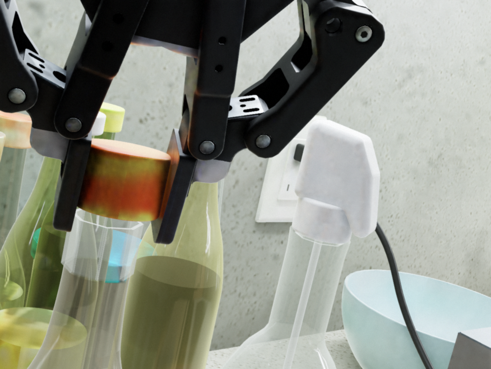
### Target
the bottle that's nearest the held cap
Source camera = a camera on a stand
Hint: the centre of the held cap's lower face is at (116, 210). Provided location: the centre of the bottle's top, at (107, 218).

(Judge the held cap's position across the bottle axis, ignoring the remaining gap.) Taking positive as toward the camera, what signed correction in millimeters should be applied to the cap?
+3 mm
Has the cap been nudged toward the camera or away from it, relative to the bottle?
Away from it
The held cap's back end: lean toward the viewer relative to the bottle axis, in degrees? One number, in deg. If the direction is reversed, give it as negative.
-2.3
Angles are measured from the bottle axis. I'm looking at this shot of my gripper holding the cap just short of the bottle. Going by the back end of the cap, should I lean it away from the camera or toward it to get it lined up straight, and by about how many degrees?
Toward the camera, 2.3°
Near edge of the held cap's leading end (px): (114, 219)
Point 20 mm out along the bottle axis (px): (118, 163)
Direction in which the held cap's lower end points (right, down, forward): [-0.21, 0.97, 0.15]
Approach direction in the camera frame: [-0.22, 0.96, 0.18]
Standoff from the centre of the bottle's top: 3 mm
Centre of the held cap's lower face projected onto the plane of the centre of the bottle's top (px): (115, 217)
